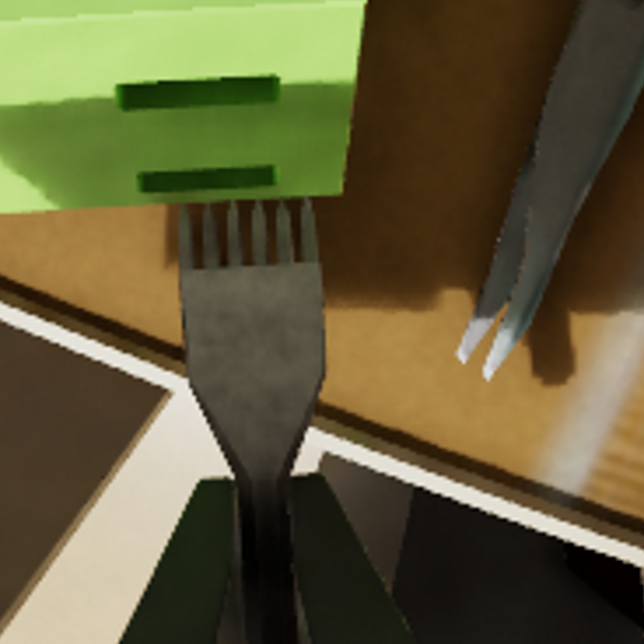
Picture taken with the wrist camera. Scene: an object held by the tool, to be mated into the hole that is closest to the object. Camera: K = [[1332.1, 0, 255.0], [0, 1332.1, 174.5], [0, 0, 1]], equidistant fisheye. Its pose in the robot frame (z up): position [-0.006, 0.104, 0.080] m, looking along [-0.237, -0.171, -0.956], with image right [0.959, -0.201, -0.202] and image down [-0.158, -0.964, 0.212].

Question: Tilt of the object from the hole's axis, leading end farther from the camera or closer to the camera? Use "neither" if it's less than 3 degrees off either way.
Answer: Closer
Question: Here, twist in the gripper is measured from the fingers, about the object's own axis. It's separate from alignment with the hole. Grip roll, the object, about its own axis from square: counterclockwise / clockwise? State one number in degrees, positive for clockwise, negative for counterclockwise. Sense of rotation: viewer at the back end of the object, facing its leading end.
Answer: 5
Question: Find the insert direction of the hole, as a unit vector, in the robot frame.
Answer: [0.00, 0.83, -0.56]
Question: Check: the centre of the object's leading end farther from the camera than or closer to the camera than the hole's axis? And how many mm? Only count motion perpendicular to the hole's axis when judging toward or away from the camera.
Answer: Closer, 0.6 mm
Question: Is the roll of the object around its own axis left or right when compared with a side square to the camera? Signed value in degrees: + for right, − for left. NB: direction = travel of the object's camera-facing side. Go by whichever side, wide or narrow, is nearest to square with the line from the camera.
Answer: 3
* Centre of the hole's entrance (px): (198, 93)
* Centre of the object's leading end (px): (245, 199)
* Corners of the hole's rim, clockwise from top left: (111, 83), (281, 74), (280, 102), (118, 111)
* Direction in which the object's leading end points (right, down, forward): [-0.06, -0.99, 0.08]
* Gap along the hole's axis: 14.6 mm
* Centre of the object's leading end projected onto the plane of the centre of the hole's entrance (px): (238, 88)
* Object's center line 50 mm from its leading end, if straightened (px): (269, 627)
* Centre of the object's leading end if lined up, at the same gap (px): (202, 203)
